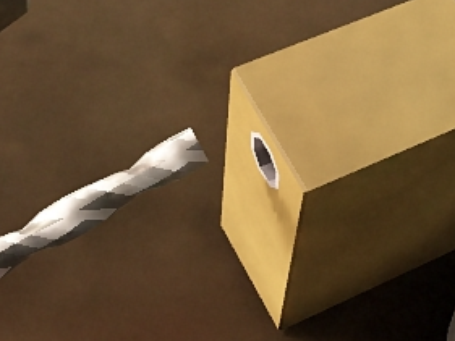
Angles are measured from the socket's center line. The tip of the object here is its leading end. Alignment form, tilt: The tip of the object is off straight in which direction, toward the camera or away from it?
The tip is off straight by 11.1° toward the camera.
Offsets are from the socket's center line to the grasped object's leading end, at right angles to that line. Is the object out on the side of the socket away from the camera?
Yes
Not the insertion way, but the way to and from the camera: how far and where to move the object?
4.2 mm closer to the camera
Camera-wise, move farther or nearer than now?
Nearer
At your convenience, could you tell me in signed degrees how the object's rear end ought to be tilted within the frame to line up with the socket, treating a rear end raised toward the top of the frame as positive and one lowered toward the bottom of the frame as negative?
+7.2°
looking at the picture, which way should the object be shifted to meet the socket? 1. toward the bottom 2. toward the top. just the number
1
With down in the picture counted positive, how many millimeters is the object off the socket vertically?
-5.5 mm
